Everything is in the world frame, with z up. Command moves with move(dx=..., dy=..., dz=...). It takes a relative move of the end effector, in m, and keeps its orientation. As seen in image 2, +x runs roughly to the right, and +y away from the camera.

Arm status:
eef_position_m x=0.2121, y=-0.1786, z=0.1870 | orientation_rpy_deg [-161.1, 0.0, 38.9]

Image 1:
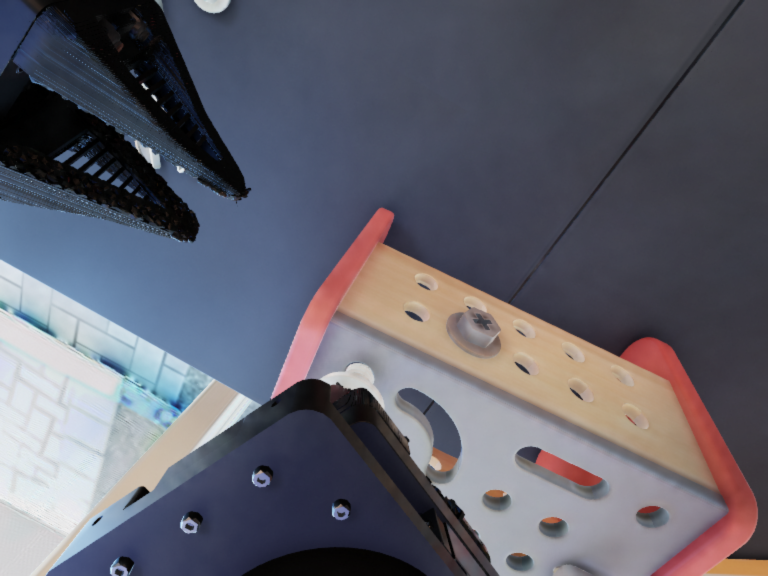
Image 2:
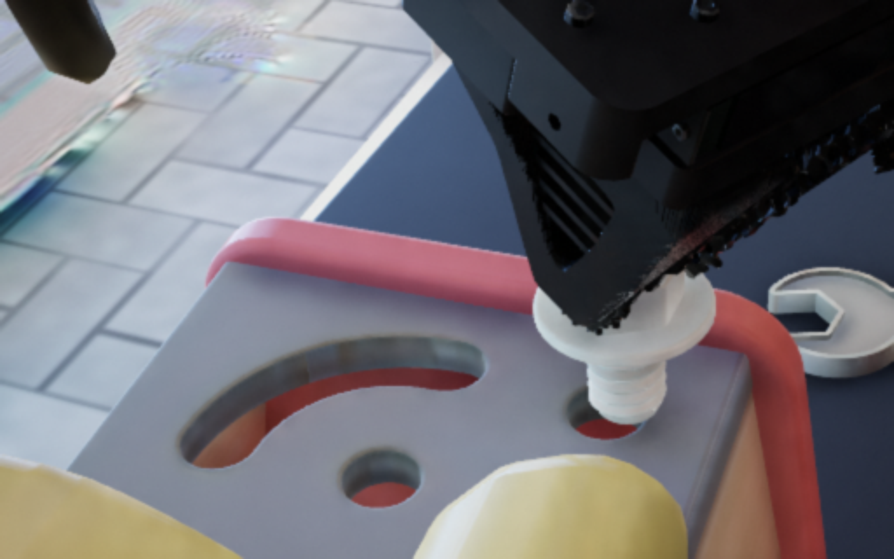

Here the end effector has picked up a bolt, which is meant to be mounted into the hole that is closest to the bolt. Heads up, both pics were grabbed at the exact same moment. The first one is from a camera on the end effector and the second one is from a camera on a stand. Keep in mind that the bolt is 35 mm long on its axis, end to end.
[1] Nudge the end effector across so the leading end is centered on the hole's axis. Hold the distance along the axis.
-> move(dx=-0.0043, dy=0.0016, dz=0.0000)
